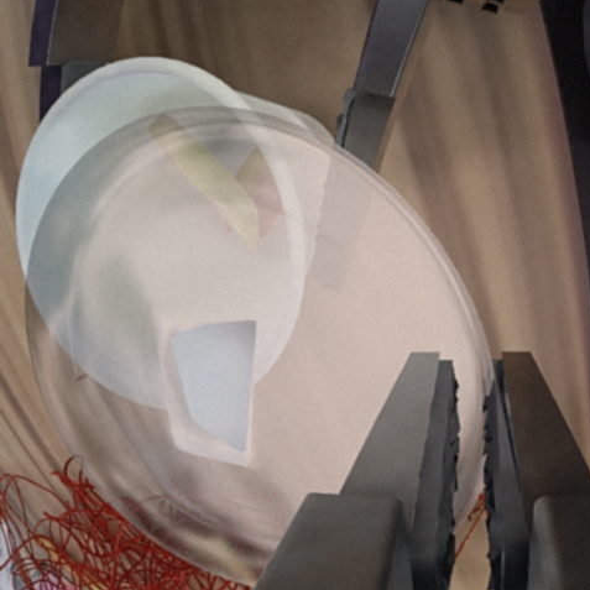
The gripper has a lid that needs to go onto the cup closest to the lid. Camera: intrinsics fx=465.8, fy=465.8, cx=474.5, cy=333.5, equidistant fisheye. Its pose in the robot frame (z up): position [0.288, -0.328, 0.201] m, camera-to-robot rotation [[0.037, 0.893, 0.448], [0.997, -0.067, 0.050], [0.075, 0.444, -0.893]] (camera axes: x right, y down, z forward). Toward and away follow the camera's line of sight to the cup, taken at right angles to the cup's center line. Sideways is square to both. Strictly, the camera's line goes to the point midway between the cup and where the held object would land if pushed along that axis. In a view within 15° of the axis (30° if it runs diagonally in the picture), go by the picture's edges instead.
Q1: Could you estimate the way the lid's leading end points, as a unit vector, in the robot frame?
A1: [0.09, 0.06, -0.99]
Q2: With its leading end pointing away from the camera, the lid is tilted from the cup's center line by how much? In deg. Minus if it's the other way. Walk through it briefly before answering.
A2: Leading end at (235, 379)
10 mm back along its center line: (210, 407)
If it were straight, that would be at (214, 411)
The difference has a component of 0.6 px farther from the camera
At about 4.36 px/mm, that's 0.6 / 4.36 = 0.1 mm
Its rear end leans asin(0.1 / 10) = 1° that way, so its leading end points closer to the camera
Answer: -1
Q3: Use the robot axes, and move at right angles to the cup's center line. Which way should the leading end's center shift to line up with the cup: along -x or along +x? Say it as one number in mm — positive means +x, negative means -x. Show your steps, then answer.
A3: Move down in the image ≈ -30.7 mm, along [0.87, 0.49, 0.00]
Move farther from the camera ≈ 4.9 mm, along [0.49, -0.87, 0.00]
x: -30.7 × 0.87 + 4.9 × 0.49 = -24.3 mm
Answer: -24.3
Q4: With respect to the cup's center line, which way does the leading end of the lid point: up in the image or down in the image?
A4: Down
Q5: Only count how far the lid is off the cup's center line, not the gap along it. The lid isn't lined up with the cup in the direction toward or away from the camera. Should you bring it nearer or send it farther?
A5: Farther
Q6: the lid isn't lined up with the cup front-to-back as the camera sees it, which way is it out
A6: forward, toward the camera
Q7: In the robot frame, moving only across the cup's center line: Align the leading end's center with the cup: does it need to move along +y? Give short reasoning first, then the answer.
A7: Move down in the image ≈ -30.7 mm, along [0.87, 0.49, 0.00]
Move farther from the camera ≈ 4.9 mm, along [0.49, -0.87, 0.00]
y: -30.7 × 0.49 + 4.9 × -0.87 = -19.3 mm
Answer: No
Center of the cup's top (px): (130, 253)
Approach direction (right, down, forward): [-0.07, -0.44, 0.89]
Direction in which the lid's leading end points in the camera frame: [-0.01, -0.37, 0.93]
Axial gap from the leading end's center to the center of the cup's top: 5.3 mm
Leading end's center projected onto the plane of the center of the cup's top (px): (245, 364)
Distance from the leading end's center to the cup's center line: 31.0 mm
